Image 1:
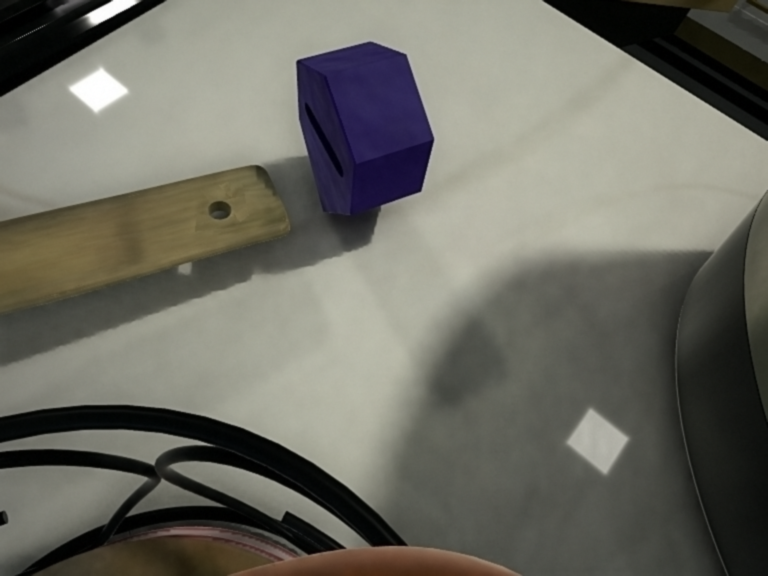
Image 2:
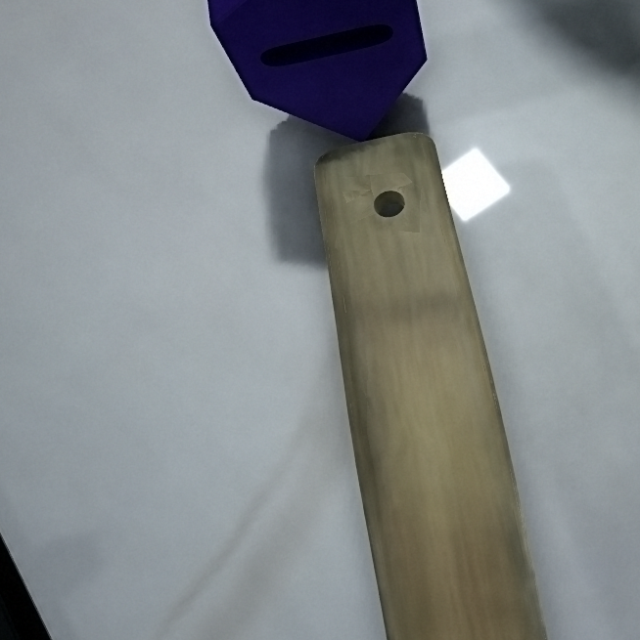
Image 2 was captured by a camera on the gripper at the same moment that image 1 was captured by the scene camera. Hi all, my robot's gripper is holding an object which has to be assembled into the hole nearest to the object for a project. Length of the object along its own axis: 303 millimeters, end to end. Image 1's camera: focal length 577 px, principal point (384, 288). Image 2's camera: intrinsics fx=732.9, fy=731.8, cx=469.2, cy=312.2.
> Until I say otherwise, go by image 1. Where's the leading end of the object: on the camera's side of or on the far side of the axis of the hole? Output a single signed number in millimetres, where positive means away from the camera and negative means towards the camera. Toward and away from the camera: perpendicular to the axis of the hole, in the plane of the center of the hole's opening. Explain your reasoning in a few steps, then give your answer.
Image 1: leading end at (277, 197), hole at (323, 139)
Image 2: leading end at (372, 146), hole at (327, 46)
Let g be the gap along the axis, d the offset away from image 1's camera, and s the offset downward in image 1
s ≈ 11.7 mm
In image 1 it looks 18.1 mm out along the axis: 0.96 g + 0.26 d - 0.01 s = 18.1
In image 2 it looks 5.5 mm across the axis (right is positive): -0.51 d + 0.86 s = 5.5
Solving: g = 16.6 mm, d = 8.9 mm
So: 8.9
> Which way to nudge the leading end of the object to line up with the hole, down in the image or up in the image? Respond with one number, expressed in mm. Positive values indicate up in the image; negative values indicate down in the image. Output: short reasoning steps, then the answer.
Leading end at (277, 197), hole at (323, 139)
Gap along the axis ≈ 16.4 mm
Pushed straight in, it lands at (328, 180)
Its miss has a component of 41.2 px down in the image
Scale that way ≈ 3.5 px/mm
Offset = 41.2 / 3.5 = 11.8 mm
So: 11.8
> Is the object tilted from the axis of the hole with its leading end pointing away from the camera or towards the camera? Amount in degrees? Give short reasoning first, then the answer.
Leading end at (277, 197)
50 mm back along its center line: (96, 241)
If it were straight, that would be at (102, 253)
The difference has a component of 2.4 px towards the camera
At about 0.51 px/mm, that's 2.4 / 0.51 = 4.7 mm
Its back end leans asin(4.7 / 50) = 5° that way, so its leading end points away from the camera
So: 5° away
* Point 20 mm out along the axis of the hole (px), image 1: (256, 159)
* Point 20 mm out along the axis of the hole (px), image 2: (342, 126)
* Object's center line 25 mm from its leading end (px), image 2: (391, 241)
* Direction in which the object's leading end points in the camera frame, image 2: [-0.21, -0.86, 0.46]
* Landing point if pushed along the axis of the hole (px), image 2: (360, 85)
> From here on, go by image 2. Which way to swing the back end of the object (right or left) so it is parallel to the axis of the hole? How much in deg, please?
1° right
